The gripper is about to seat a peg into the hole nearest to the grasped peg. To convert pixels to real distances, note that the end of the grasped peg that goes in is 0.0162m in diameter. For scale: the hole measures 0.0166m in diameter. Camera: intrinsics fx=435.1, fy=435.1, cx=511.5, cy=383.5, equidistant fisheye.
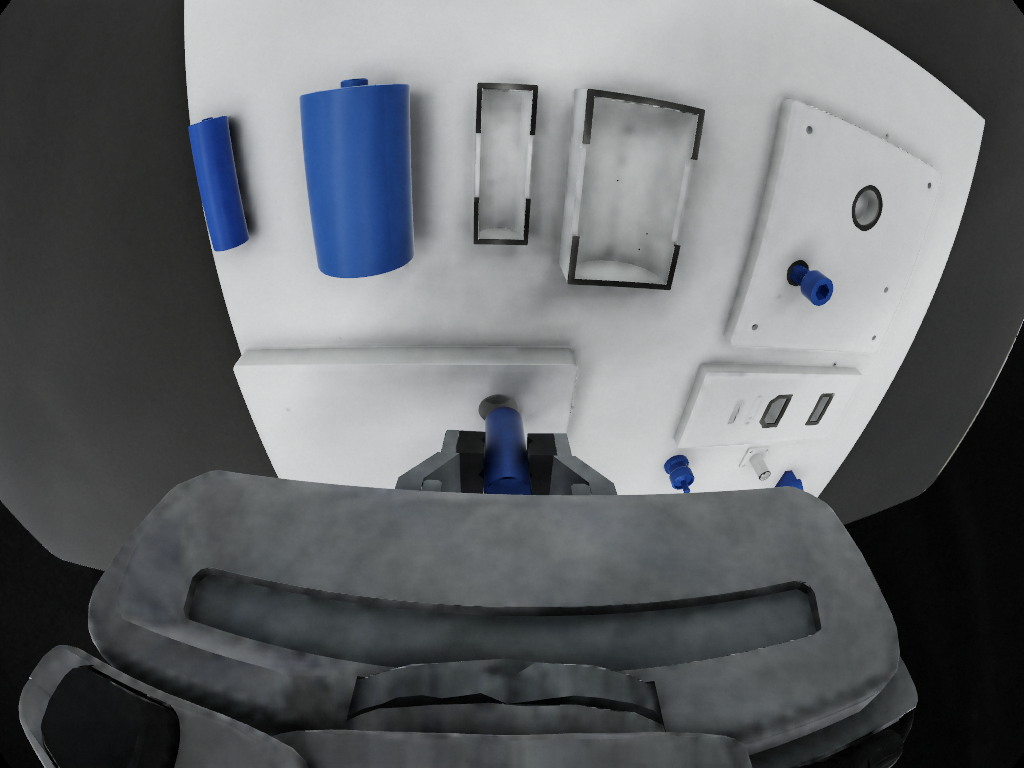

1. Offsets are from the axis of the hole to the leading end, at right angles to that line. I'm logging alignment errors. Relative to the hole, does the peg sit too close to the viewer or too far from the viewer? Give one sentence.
It sits too far from the viewer.
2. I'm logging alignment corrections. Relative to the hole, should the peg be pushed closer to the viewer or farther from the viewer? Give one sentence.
It should be pushed closer to the viewer.
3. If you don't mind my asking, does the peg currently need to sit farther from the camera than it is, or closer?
closer
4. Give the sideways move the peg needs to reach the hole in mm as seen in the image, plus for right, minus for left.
-2 mm
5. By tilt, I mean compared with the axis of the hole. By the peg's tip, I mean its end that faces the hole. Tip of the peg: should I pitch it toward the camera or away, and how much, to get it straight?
Toward, 13°
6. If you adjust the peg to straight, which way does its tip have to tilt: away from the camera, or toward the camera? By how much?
Toward the camera, 13 degrees
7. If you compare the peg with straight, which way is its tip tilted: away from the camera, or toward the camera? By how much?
Away from the camera, 13 degrees
